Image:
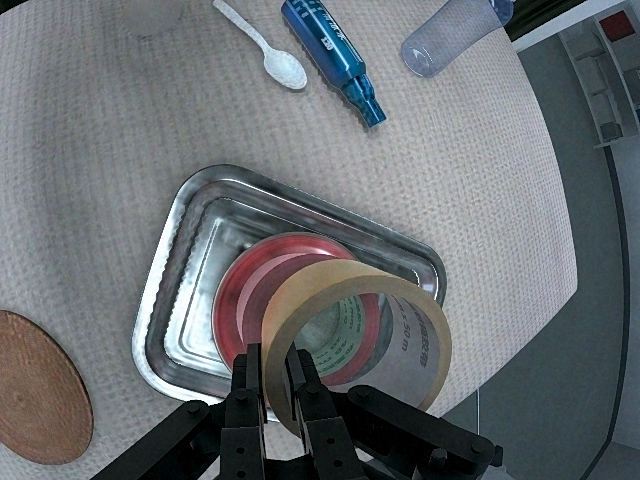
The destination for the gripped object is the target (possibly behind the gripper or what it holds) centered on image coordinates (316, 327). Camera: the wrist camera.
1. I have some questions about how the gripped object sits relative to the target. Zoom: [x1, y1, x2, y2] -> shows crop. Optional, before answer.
[220, 180, 480, 440]
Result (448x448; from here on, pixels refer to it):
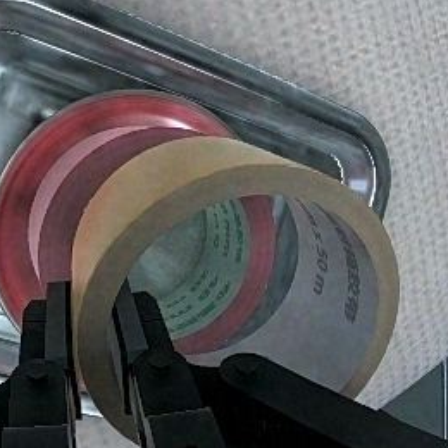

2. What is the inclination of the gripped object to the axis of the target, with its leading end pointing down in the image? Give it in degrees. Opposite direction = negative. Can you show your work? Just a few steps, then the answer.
Leading end at (200, 262)
50 mm back along its center line: (245, 323)
If it were straight, that would be at (271, 302)
The difference has a component of 17.8 px down in the image
At about 3.38 px/mm, that's 17.8 / 3.38 = 5.3 mm
Its tail end leans asin(5.3 / 50) = 6° that way, so its leading end points up in the image
Answer: -6

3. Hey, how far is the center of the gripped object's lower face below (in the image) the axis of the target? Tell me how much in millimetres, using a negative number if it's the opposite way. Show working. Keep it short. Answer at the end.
Leading end at (200, 262), target at (166, 253)
Gap along the axis ≈ 25.7 mm
Pushed straight on, it lands at (175, 248)
Its miss has a component of 4.6 px up in the image
Scale that way ≈ 2.41 px/mm
Offset = 4.6 / 2.41 = 1.9 mm
Answer: -1.9

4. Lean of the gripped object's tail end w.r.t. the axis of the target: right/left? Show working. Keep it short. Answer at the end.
Leading end at (200, 262)
50 mm back along its center line: (245, 323)
If it were straight, that would be at (271, 302)
The difference has a component of 24.2 px left
At about 3.26 px/mm, that's 24.2 / 3.26 = 7.4 mm
Its tail end leans asin(7.4 / 50) = 9° that way, so its leading end points right
Answer: Left
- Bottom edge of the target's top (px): (166, 368)
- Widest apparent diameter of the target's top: 248 px
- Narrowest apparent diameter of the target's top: 231 px
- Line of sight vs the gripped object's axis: 25 degrees
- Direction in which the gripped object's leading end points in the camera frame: [-0.19, -0.06, 0.98]
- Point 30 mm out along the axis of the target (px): (194, 271)
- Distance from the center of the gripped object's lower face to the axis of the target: 4.5 mm
